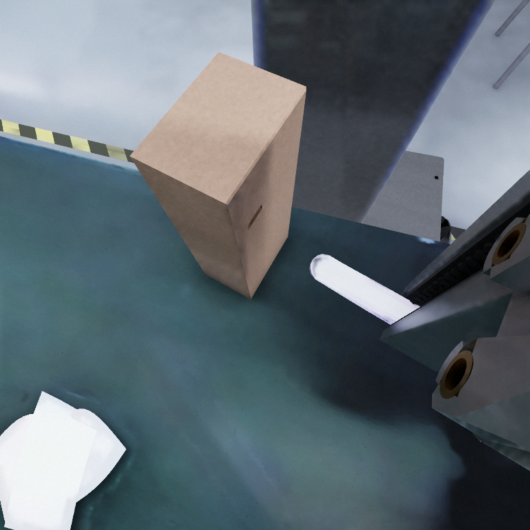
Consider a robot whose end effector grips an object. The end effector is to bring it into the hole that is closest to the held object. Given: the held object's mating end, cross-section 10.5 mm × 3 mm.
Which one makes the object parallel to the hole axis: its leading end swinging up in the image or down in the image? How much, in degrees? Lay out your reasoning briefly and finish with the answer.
Leading end at (312, 261)
30 mm back along its center line: (381, 301)
If it were straight, that would be at (386, 298)
The difference has a component of 5.0 px down in the image
At about 2.73 px/mm, that's 5.0 / 2.73 = 1.8 mm
Its back end leans asin(1.8 / 30) = 3° that way, so its leading end points up in the image
So: 3° down
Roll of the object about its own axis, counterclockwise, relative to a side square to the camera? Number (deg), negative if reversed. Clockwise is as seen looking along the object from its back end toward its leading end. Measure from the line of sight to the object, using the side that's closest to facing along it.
-20
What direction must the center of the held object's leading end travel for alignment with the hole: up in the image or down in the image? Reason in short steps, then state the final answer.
Leading end at (312, 261), hole at (254, 217)
Gap along the axis ≈ 27.5 mm
Pushed straight in, it lands at (249, 229)
Its miss has a component of 13.2 px down in the image
Scale that way ≈ 2.56 px/mm
Offset = 13.2 / 2.56 = 5.2 mm
So: up
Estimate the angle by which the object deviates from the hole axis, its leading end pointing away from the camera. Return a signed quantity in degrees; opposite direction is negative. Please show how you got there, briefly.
If it were straight, the object would be seen about 87° from end-on
It's seen about 95° from end-on
Its back end leans 95 - 87 = 8° away from the camera, so its leading end points toward the camera
So: -8
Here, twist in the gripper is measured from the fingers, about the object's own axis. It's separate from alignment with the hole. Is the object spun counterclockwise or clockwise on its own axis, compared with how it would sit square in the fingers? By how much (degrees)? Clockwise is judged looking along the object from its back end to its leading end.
0°
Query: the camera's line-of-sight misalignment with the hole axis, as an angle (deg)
74
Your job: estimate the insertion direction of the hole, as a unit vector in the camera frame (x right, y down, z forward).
[-0.87, -0.46, 0.18]
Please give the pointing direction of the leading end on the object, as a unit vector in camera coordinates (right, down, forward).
[-0.86, -0.51, 0.04]
